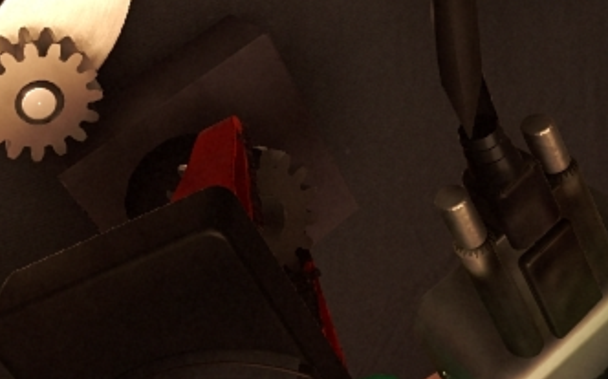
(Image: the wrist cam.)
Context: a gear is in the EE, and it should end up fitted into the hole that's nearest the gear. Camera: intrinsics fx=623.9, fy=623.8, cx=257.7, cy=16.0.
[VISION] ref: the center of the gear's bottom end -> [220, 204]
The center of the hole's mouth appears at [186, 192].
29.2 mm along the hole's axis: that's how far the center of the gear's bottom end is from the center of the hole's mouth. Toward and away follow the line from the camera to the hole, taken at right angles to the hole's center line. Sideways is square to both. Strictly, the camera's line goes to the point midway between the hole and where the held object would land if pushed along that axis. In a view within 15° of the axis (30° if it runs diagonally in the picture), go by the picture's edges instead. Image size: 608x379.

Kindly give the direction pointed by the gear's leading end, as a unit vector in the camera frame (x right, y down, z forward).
[-0.58, 0.05, 0.82]
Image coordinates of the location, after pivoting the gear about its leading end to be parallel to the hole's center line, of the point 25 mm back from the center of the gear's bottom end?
[251, 243]
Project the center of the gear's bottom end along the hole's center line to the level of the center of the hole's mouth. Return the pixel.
[192, 168]
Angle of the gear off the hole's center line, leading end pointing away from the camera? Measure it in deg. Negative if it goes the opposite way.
4.9
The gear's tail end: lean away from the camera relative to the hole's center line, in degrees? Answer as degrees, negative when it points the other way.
-4.9
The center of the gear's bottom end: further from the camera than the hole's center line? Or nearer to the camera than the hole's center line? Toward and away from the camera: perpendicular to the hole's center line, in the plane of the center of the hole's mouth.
nearer
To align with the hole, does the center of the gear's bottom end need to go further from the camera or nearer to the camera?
further
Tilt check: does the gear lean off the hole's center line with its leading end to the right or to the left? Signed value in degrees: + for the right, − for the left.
-16.2
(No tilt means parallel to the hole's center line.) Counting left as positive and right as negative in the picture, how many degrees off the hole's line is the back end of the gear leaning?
-16.2°
